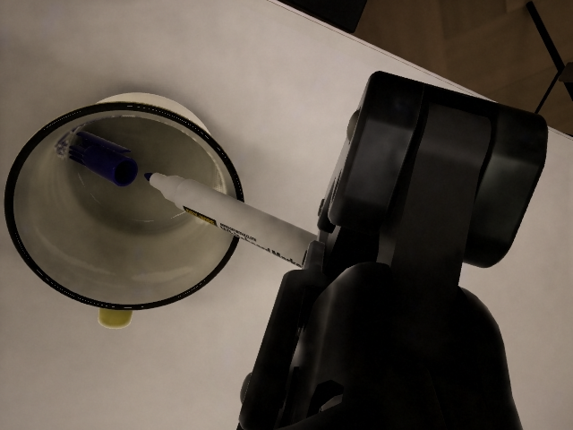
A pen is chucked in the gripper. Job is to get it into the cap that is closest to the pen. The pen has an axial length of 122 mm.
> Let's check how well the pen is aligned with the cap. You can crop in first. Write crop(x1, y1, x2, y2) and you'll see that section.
crop(110, 130, 220, 240)
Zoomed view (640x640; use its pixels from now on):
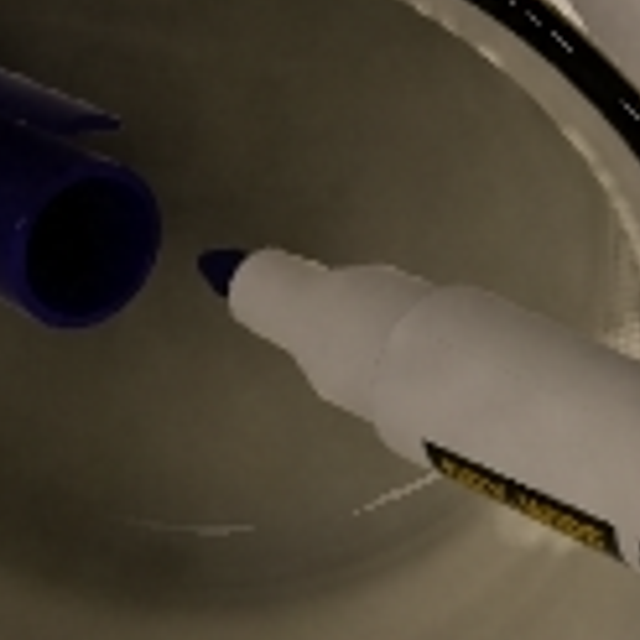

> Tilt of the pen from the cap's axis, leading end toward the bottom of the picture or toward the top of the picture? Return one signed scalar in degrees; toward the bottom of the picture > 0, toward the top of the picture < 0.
0
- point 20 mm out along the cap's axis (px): [242, 322]

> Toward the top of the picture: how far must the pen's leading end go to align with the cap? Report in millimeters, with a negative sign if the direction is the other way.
-3.4

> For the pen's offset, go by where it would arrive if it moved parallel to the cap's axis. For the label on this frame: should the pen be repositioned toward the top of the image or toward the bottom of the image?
Bottom
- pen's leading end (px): [203, 259]
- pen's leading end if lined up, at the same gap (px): [188, 295]
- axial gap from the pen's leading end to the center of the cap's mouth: 13.1 mm
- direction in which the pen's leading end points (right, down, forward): [-0.83, -0.36, 0.42]
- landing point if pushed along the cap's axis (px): [104, 212]
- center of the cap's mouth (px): [89, 247]
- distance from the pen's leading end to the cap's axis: 3.4 mm
